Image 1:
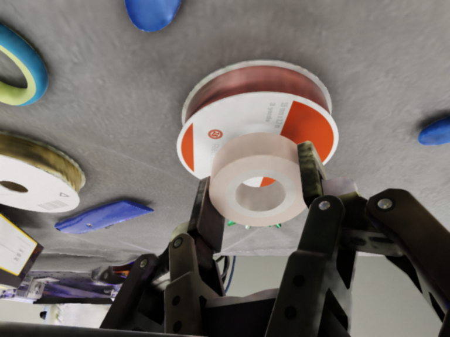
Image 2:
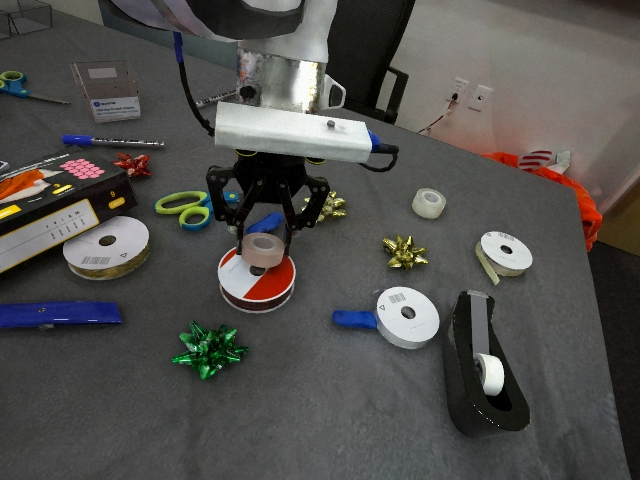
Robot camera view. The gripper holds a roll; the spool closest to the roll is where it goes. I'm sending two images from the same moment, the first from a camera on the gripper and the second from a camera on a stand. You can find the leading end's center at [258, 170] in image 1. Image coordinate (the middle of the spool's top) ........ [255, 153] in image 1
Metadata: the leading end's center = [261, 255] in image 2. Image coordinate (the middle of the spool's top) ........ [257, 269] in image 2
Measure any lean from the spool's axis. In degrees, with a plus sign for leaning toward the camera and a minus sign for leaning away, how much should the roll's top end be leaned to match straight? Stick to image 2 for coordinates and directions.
+16°
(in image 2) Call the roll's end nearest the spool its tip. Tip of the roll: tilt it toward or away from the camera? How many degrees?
Away, 16°
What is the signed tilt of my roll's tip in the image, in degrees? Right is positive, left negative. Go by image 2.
-6°
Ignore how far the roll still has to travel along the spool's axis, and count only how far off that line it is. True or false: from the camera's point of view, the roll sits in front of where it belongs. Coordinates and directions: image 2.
False
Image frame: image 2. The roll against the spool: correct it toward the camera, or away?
toward the camera
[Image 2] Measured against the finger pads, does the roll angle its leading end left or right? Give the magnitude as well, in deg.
Left, 3 degrees
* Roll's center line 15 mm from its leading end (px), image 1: [259, 189]
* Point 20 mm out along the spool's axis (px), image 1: [257, 181]
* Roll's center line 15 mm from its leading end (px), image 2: [263, 246]
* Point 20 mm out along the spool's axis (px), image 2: [258, 259]
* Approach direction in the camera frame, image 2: [-0.15, 0.69, 0.71]
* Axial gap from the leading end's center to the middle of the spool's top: 18 mm
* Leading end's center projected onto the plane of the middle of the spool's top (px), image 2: [260, 265]
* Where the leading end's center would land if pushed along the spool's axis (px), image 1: [256, 145]
